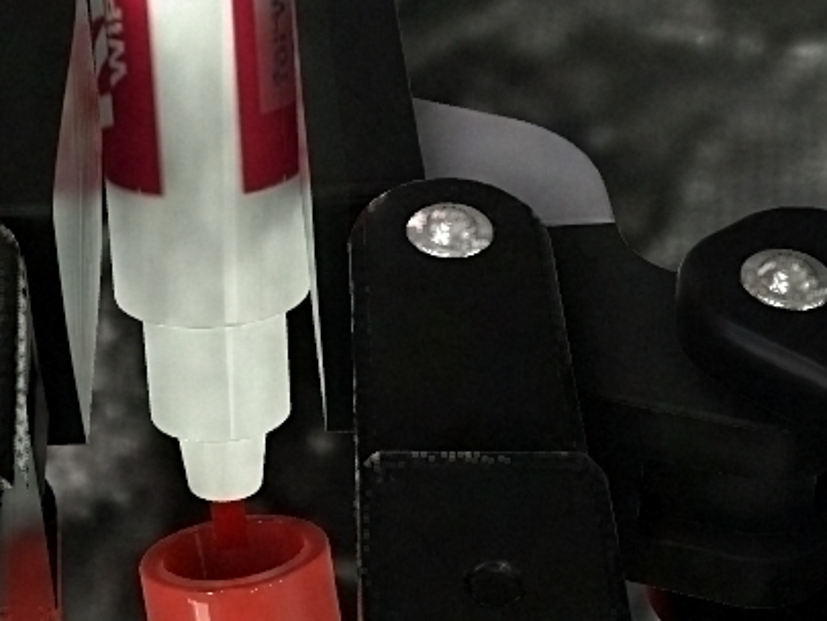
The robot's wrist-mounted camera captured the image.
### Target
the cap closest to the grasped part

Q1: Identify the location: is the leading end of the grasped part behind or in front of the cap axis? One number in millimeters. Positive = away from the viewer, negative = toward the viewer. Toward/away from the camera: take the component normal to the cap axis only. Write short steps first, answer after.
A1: Leading end at (230, 541), cap at (233, 550)
Gap along the axis ≈ 1.5 mm
Pushed straight in, it lands at (232, 557)
Its miss has a component of 6.9 px toward the viewer
Scale that way ≈ 4.28 px/mm
Offset = 6.9 / 4.28 = 1.6 mm
Final answer: -1.6
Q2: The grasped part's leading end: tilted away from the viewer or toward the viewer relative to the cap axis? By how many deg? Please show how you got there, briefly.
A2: If it were straight, the grasped part would be seen about 69° from end-on
It's seen about 62° from end-on
Its tail end leans 69 - 62 = 7° toward the viewer, so its leading end points away from the viewer
Final answer: away, 7°
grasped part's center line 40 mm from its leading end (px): (200, 105)
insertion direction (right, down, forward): [0.16, 0.98, 0.10]
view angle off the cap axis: 69°
